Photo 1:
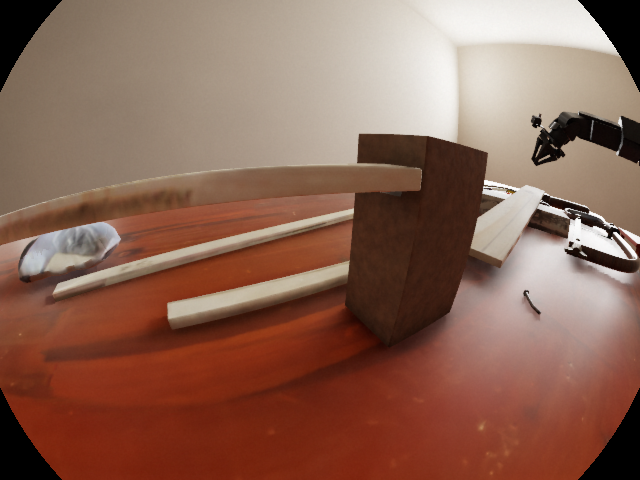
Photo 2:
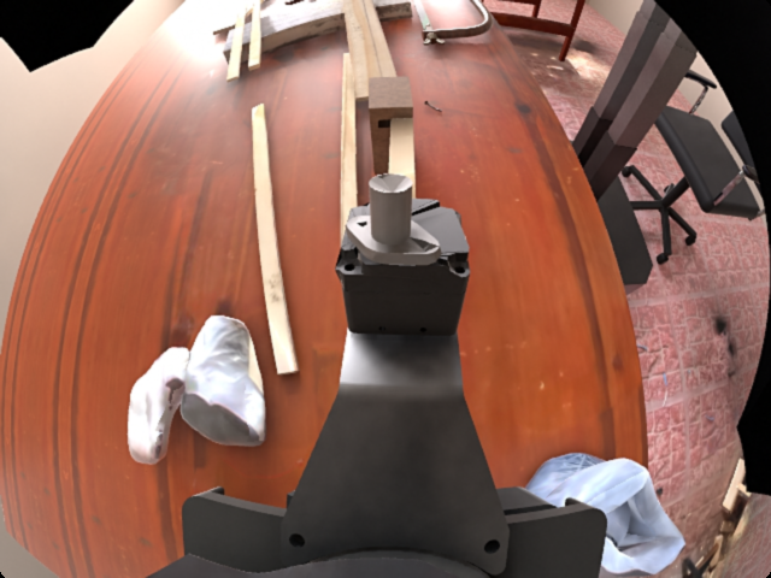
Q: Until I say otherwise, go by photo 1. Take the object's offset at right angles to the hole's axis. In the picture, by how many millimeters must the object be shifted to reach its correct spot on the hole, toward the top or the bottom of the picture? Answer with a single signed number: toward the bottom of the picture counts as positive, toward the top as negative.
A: +1.5 mm
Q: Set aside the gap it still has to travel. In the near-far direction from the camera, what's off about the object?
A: It's too near the camera.
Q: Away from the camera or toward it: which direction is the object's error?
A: Toward the camera.
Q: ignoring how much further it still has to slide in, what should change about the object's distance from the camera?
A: make it farther
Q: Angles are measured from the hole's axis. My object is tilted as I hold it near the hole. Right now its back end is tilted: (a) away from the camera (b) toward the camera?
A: a
